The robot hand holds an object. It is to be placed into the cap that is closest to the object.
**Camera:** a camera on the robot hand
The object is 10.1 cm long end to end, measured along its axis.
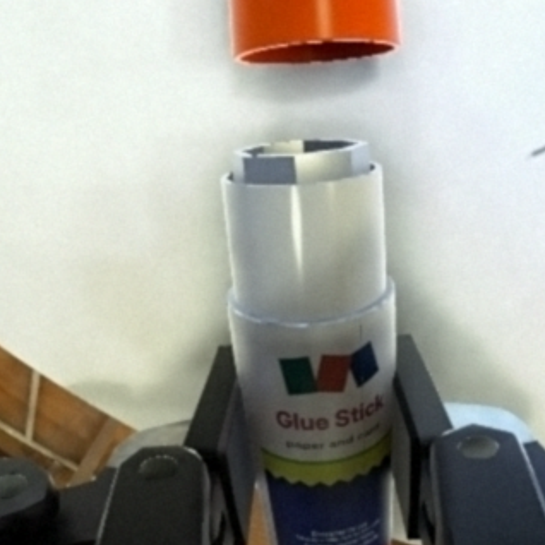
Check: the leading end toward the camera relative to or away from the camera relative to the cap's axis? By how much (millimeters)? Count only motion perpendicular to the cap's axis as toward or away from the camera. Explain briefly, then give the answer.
Leading end at [299, 146], cap at [317, 53]
Gap along the axis ≈ 14.9 mm
Pushed straight in, it lands at [291, 49]
Its miss has a component of 5.7 px toward the camera
Scale that way ≈ 0.83 px/mm
Offset = 5.7 / 0.83 = 6.9 mm
Final answer: Toward, 6.9 mm
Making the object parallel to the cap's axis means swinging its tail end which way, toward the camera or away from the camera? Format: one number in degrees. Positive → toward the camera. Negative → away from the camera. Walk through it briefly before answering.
If it were straight, the object would be seen about 93° from end-on
It's seen about 96° from end-on
Its tail end leans 96 - 93 = 3° away from the camera, so its leading end points toward the camera
Final answer: +3
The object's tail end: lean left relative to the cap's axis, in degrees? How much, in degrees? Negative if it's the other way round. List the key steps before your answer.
Leading end at [299, 146]
50 mm back along its center line: [320, 420]
If it were straight, that would be at [321, 428]
The difference has a component of 0.9 px left
At about 5.47 px/mm, that's 0.9 / 5.47 = 0.2 mm
Its tail end leans asin(0.2 / 50) = 0° that way
Final answer: 0
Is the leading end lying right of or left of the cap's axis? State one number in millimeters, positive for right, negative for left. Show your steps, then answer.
Leading end at [299, 146], cap at [317, 53]
Gap along the axis ≈ 14.9 mm
Pushed straight in, it lands at [291, 49]
Its miss has a component of 25.2 px left
Scale that way ≈ 6.35 px/mm
Offset = 25.2 / 6.35 = 4.0 mm
Final answer: -4.0
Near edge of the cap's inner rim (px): [318, 41]
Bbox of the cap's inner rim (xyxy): [239, 40, 395, 63]
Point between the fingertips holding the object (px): [318, 381]
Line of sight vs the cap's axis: 83 degrees
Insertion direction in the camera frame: [-0.07, -0.98, -0.18]
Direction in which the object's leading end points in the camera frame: [-0.07, -0.97, -0.23]
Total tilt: 3 degrees
